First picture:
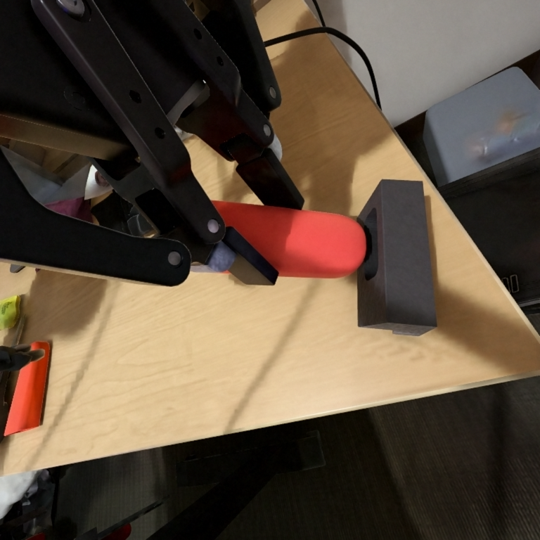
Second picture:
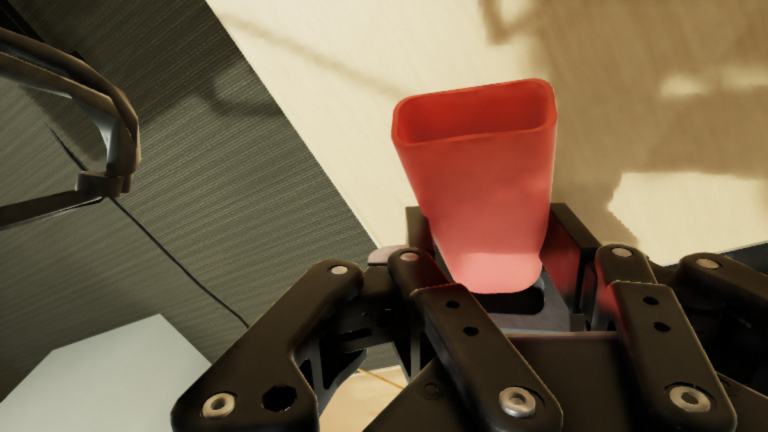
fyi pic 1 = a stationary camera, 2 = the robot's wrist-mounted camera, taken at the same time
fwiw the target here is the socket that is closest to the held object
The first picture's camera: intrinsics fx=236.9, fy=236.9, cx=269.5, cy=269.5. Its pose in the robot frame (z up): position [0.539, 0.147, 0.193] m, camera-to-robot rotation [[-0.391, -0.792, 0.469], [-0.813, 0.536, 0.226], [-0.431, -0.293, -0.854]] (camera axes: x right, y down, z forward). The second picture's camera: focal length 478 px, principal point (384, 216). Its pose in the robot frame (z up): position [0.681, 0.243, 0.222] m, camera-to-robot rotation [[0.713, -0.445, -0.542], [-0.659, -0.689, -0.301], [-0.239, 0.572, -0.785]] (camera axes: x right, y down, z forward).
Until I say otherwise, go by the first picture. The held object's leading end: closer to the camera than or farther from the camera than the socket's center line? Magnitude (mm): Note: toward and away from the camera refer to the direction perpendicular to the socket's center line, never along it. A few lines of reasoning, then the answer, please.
The first picture: leading end at (362, 248), socket at (370, 244)
The second picture: leading end at (497, 278), socket at (498, 292)
Let g be the gap along the axis, d the offset away from the first picture's camera, and s the offset downward in the first picture
s ≈ 2.5 mm
In the first picture it looks 3.7 mm out along the axis: 0.95 g + 0.32 d = 3.7
In the second picture it looks 5.8 mm out along the axis: 0.4 g + 0.75 d + 0.52 s = 5.8
Solving: g = 2.3 mm, d = 4.8 mm
Answer: Farther, 4.8 mm
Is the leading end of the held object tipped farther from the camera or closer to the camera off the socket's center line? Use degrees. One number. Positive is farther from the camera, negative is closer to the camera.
0
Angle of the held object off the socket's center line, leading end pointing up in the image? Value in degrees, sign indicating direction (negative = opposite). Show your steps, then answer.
Leading end at (362, 248)
50 mm back along its center line: (273, 241)
If it were straight, that would be at (273, 242)
The difference has a component of 1.0 px up in the image
At about 1.76 px/mm, that's 1.0 / 1.76 = 0.6 mm
Its tail end leans asin(0.6 / 50) = 1° that way, so its leading end points down in the image
Answer: -1
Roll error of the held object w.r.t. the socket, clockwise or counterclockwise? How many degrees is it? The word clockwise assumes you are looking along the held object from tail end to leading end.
Counterclockwise, 5 degrees
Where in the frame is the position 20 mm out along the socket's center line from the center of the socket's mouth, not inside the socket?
(332, 241)
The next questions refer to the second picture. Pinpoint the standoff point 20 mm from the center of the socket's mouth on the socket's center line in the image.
(494, 272)
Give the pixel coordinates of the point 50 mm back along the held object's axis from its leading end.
(487, 220)
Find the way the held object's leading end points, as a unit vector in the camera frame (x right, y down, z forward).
[0.26, 0.52, 0.81]
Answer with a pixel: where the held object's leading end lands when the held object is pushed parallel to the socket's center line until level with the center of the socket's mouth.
(497, 280)
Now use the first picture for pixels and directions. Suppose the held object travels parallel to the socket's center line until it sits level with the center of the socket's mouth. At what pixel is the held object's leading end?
(366, 248)
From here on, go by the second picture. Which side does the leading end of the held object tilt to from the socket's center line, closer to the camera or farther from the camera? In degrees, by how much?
Farther, 1 degree
